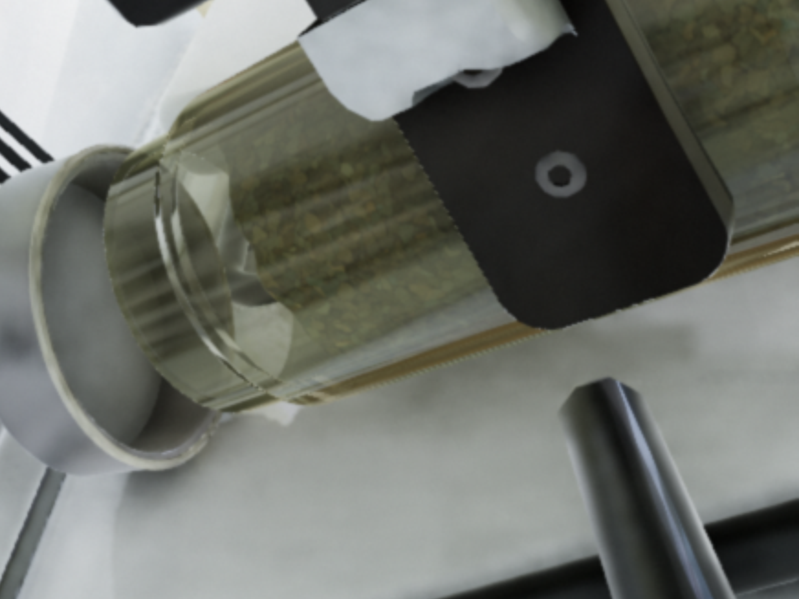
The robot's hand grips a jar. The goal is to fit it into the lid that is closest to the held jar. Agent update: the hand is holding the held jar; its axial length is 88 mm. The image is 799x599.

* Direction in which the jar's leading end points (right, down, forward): [-0.73, 0.28, 0.62]
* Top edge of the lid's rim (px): (110, 156)
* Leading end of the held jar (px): (207, 275)
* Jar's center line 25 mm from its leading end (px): (351, 213)
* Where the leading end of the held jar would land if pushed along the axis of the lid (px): (170, 283)

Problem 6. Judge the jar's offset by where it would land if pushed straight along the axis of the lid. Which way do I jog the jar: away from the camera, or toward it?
toward
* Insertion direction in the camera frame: [-0.83, 0.16, 0.53]
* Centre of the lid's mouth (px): (144, 304)
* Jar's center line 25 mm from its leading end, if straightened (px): (368, 237)
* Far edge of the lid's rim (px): (220, 286)

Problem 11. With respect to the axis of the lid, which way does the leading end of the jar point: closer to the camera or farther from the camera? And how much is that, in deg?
6° farther

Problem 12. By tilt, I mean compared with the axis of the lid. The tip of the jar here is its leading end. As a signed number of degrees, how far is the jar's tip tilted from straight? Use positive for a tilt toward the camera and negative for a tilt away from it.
-6°

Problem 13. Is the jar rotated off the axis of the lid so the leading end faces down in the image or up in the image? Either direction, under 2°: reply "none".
Down
